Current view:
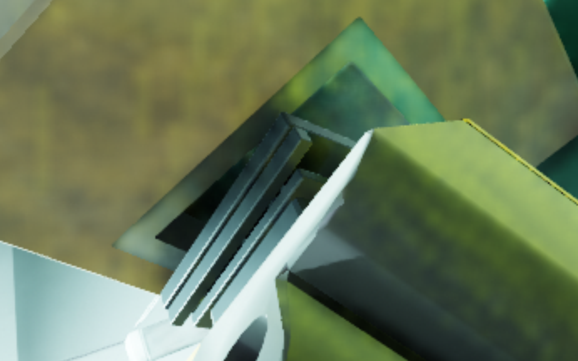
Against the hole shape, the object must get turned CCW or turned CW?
CW

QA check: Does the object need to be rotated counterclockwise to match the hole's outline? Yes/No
No

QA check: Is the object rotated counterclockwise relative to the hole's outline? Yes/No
Yes

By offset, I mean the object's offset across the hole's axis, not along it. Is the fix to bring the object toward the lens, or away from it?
Toward the lens, 1.9 mm.

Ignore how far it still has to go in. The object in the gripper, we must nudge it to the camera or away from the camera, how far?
To the camera, 1.9 mm.

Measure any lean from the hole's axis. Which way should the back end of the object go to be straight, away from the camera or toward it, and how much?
Away from the camera, 5 degrees.

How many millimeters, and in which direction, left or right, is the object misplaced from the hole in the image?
4.3 mm, left
